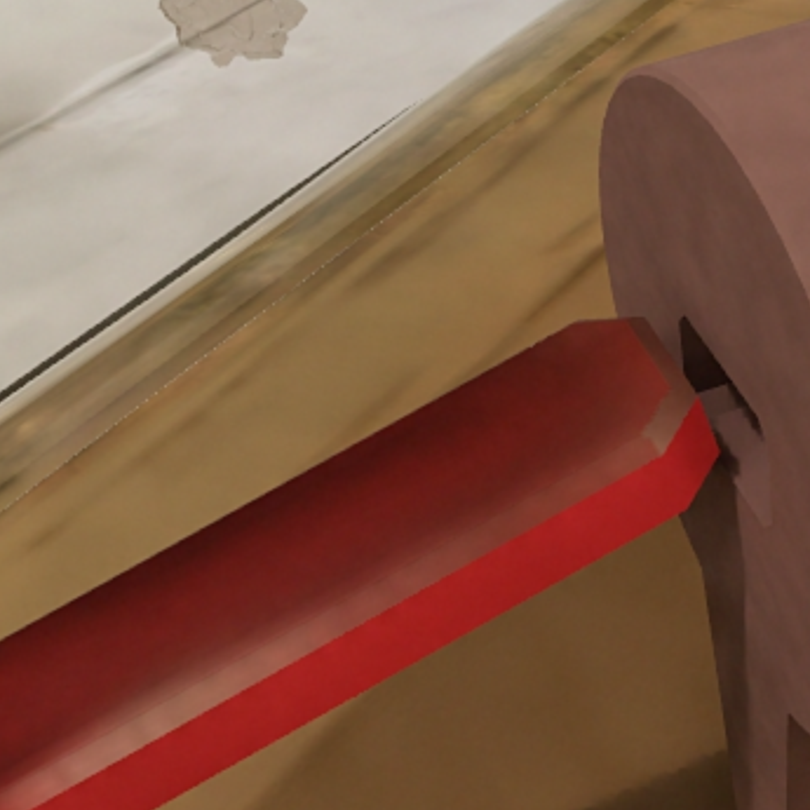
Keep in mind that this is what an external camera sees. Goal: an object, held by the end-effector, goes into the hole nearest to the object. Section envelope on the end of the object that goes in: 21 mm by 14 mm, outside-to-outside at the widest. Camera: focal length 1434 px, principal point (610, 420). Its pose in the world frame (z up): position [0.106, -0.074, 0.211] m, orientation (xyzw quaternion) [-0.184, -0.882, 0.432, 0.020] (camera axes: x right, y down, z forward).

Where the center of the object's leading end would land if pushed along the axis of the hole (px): (702, 378)
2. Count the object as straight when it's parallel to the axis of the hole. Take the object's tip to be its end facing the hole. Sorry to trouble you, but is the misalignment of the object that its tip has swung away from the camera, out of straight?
No
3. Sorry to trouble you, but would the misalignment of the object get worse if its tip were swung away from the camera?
No
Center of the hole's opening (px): (723, 420)
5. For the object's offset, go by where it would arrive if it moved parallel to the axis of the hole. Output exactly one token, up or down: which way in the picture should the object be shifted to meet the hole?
down
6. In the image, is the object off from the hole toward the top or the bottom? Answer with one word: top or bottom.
top
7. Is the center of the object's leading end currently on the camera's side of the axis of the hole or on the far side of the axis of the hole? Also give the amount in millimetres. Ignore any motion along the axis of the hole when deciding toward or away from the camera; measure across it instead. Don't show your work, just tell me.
2.7 mm to the far side
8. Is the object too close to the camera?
No.
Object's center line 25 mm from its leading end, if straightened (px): (450, 460)
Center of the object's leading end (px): (682, 384)
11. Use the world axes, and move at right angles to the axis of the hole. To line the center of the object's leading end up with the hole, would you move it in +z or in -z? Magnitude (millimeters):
1.9 mm -z
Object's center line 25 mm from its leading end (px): (468, 502)
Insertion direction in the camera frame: [0.93, -0.31, 0.20]
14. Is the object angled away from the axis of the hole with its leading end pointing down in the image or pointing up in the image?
Up
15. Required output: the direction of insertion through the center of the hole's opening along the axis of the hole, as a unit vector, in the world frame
[-1.00, 0.00, 0.00]
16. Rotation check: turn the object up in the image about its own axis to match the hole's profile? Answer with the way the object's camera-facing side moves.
Yes
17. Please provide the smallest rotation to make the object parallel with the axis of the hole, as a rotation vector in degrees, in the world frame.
[0, -14, 0]
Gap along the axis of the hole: 2.2 mm
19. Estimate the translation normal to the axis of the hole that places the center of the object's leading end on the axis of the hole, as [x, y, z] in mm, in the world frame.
[0.0, 5.2, -1.9]
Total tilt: 14°
